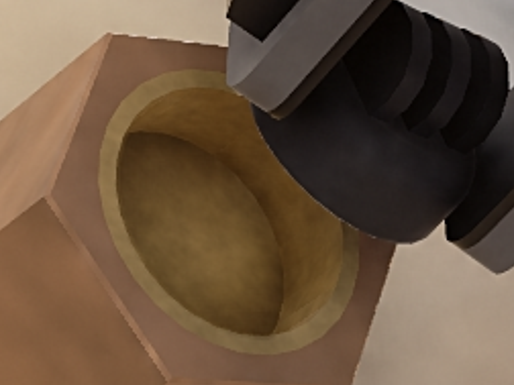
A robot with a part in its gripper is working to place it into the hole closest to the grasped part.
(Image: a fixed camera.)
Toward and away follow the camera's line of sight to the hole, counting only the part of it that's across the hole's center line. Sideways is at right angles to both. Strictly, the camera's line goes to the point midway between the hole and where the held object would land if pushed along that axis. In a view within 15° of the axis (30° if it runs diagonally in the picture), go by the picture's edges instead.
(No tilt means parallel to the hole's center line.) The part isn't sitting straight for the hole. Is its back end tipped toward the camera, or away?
Away
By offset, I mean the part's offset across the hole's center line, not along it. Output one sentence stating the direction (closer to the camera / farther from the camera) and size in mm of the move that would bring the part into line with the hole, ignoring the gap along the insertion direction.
Move it 9.9 mm closer to the camera.
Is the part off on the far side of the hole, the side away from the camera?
Yes
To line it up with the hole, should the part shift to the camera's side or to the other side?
the camera's side
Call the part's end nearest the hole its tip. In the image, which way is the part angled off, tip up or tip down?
Tip down
